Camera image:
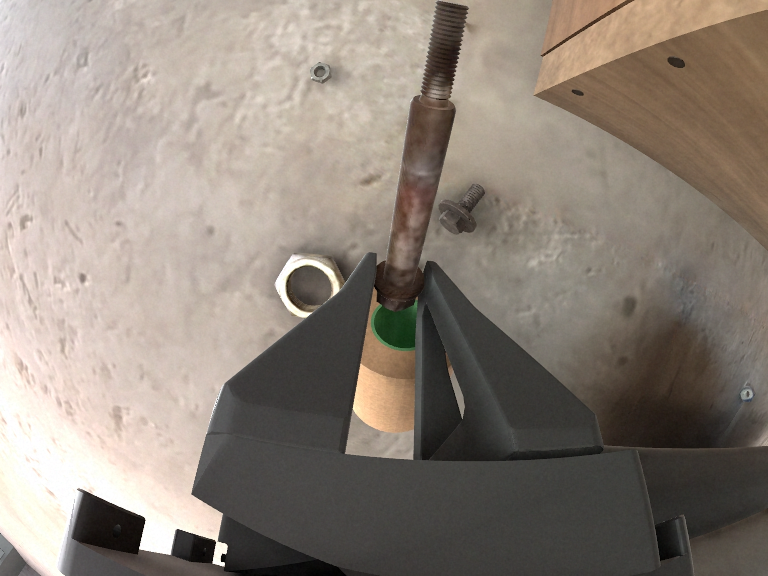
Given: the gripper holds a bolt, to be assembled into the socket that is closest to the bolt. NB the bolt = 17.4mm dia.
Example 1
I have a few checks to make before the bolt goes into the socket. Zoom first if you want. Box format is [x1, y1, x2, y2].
[190, 30, 510, 350]
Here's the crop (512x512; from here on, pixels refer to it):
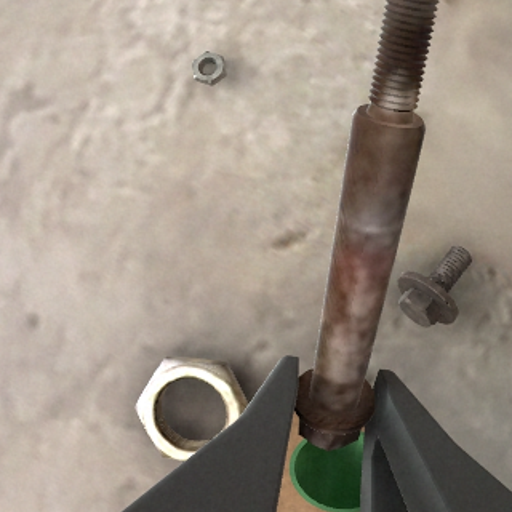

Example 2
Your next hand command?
Swing the bolt's tail end 4 deg left, pivoting on its leading end. Move the bolt 4 mm right. Then push it straight in.
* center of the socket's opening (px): (342, 468)
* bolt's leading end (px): (328, 426)
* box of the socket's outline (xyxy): [294, 430, 390, 509]
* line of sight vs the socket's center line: 36 deg
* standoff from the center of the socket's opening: 14 mm
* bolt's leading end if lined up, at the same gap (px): (347, 430)
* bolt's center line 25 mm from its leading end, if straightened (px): (336, 339)
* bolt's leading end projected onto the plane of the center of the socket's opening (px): (324, 464)
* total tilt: 4 deg
